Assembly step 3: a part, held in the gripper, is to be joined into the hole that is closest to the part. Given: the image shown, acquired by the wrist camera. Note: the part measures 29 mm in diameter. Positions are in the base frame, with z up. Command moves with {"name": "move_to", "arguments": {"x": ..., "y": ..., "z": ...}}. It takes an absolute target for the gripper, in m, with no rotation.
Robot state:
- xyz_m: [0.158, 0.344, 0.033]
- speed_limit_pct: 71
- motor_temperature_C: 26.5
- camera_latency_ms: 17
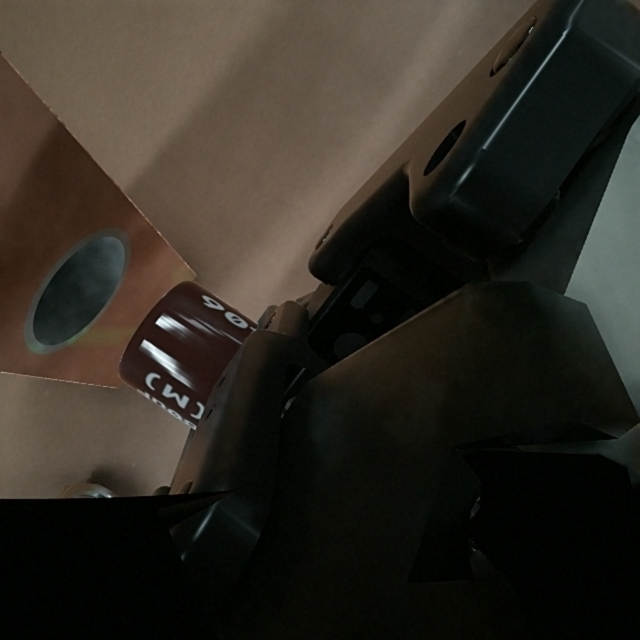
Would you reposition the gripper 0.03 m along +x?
{"name": "move_to", "arguments": {"x": 0.188, "y": 0.344, "z": 0.033}}
